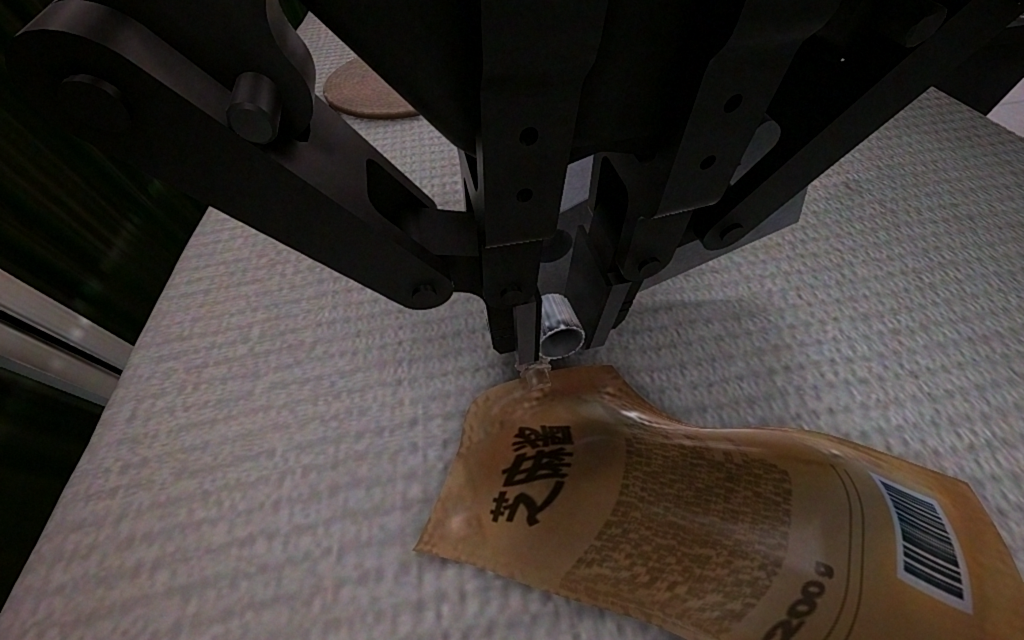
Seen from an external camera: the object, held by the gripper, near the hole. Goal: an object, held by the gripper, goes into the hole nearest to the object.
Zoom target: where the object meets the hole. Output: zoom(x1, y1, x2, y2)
zoom(420, 160, 620, 360)
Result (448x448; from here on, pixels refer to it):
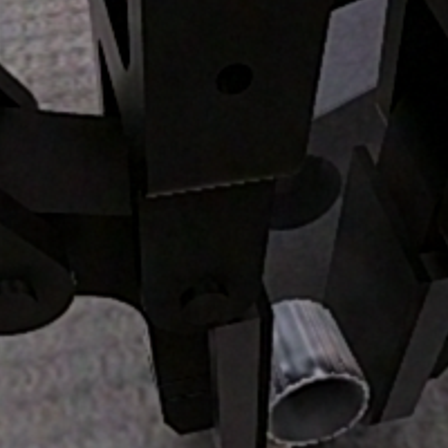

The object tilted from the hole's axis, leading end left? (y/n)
yes

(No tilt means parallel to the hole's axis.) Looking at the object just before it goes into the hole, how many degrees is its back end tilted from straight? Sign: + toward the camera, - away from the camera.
+6°

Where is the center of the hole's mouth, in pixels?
(294, 194)

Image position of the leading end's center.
(284, 333)

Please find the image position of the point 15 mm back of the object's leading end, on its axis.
(314, 407)

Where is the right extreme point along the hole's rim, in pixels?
(341, 176)

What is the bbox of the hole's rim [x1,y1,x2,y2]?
[245, 155, 341, 230]

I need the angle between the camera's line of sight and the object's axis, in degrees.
49°

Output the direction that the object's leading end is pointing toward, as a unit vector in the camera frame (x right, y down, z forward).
[-0.23, -0.72, 0.66]

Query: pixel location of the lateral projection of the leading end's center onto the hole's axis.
(342, 314)

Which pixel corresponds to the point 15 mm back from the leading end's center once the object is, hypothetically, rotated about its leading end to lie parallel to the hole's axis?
(311, 414)

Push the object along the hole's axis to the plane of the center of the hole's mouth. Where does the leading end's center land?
(242, 211)
